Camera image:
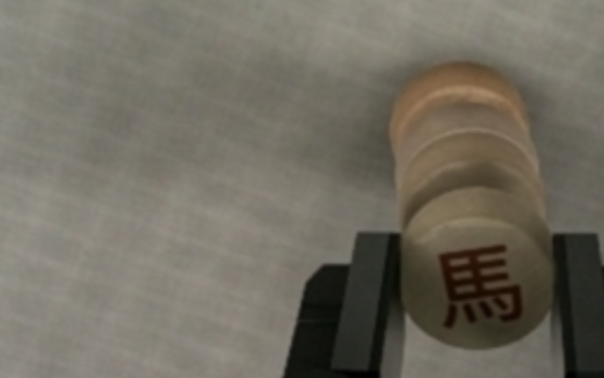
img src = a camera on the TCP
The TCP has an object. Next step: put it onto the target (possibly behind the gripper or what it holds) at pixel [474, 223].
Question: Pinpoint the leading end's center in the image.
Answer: (477, 251)
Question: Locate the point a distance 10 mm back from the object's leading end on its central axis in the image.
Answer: (477, 286)
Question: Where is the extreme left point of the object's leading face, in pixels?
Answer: (402, 258)
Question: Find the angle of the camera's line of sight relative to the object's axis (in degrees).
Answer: 32 degrees
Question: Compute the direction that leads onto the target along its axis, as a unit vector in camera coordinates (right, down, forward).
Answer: [-0.08, -0.52, 0.85]
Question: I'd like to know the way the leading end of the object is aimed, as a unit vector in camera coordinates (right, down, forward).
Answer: [0.02, -0.47, 0.88]
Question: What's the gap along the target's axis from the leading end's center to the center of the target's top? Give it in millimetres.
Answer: 11.0 mm
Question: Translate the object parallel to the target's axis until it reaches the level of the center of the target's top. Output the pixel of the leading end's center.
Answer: (472, 212)
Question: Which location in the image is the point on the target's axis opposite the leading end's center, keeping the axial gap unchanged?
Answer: (479, 262)
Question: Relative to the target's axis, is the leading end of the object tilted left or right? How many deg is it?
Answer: right, 5 degrees
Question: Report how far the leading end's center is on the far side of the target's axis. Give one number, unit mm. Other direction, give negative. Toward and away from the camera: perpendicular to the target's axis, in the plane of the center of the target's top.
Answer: -2.4
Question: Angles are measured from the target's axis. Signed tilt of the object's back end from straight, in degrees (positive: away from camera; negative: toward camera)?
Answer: -4°
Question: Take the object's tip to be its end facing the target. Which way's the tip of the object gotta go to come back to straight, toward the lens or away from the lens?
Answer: Toward
